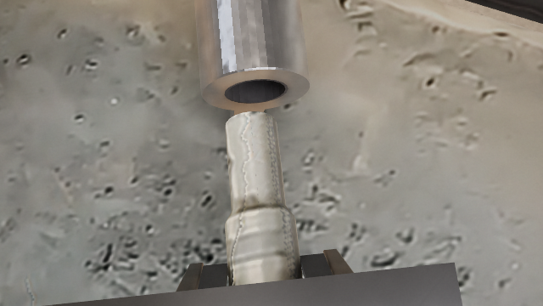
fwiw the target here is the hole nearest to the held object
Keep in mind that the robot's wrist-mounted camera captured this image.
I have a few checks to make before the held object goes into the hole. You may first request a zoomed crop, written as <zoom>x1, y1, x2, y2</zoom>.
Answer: <zoom>130, 26, 410, 306</zoom>
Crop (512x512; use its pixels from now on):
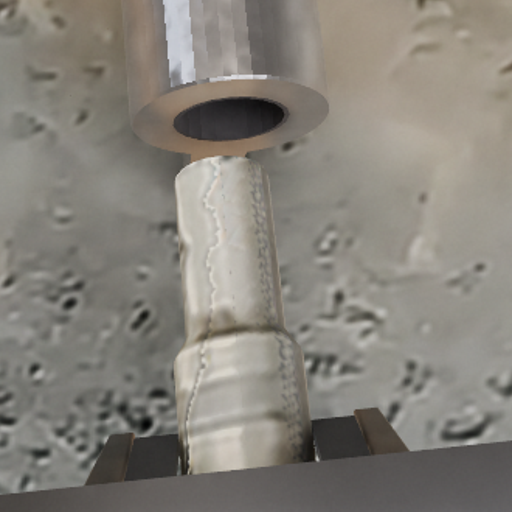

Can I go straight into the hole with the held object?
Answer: Not yet. Swing the held object's back end 8° away from the viewer, pivoting on its leading end. Shift the held object 3 mm to the right. Then push it straight in.

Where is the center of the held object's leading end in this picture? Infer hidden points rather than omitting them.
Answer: (220, 176)

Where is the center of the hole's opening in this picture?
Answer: (231, 120)

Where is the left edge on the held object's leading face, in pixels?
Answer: (174, 181)

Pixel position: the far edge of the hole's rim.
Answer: (232, 139)

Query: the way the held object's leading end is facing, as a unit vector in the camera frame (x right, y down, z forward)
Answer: [-0.10, -0.91, 0.39]

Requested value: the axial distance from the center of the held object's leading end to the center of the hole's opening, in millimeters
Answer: 11 mm

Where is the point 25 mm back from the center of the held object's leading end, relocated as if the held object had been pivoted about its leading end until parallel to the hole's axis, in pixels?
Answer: (233, 304)

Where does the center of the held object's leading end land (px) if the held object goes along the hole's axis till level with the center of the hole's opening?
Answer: (215, 121)

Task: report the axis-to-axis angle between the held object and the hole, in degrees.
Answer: 8°
